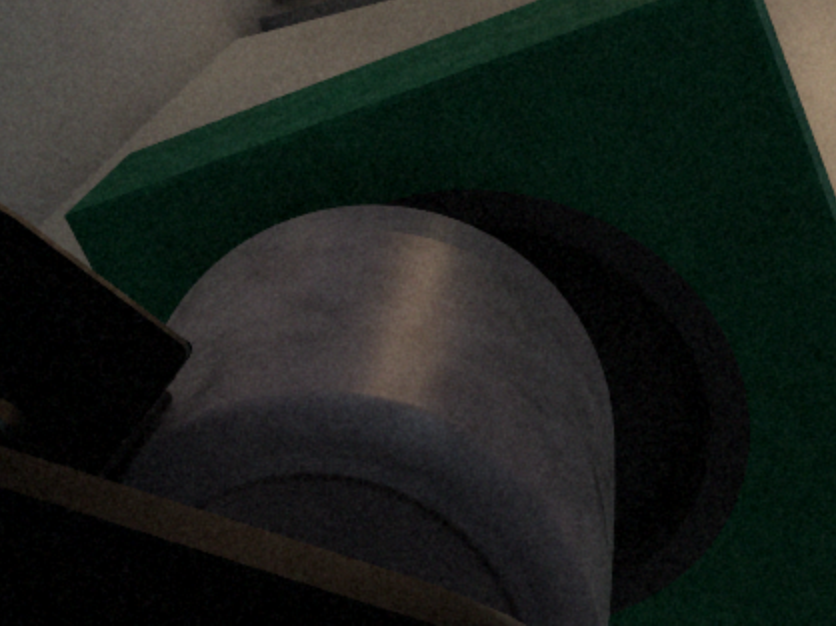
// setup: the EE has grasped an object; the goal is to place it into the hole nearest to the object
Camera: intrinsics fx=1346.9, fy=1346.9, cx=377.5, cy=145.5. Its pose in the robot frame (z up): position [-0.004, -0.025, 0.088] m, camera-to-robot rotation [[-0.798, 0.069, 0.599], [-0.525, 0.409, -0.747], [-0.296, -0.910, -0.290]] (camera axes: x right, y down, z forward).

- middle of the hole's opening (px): (485, 423)
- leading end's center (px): (373, 439)
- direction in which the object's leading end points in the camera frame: [0.06, -0.07, 1.00]
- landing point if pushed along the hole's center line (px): (407, 352)

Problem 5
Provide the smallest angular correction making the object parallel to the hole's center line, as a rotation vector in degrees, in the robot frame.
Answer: [-13, -5, -13]

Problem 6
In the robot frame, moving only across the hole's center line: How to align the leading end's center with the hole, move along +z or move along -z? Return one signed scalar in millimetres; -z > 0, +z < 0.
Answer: 16.6

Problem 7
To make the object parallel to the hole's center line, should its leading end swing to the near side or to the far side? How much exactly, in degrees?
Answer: near side, 19°

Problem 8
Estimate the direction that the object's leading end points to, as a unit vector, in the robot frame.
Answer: [0.54, -0.81, -0.24]

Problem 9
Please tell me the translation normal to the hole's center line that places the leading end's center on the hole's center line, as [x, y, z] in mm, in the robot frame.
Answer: [-9.2, -3.4, -16.6]

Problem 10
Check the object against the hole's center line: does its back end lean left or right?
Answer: right

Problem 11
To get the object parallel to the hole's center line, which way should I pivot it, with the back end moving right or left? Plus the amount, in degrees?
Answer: left, 4°

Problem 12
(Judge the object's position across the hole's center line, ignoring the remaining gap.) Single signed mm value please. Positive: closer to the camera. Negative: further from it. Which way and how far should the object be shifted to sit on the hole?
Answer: -8.9
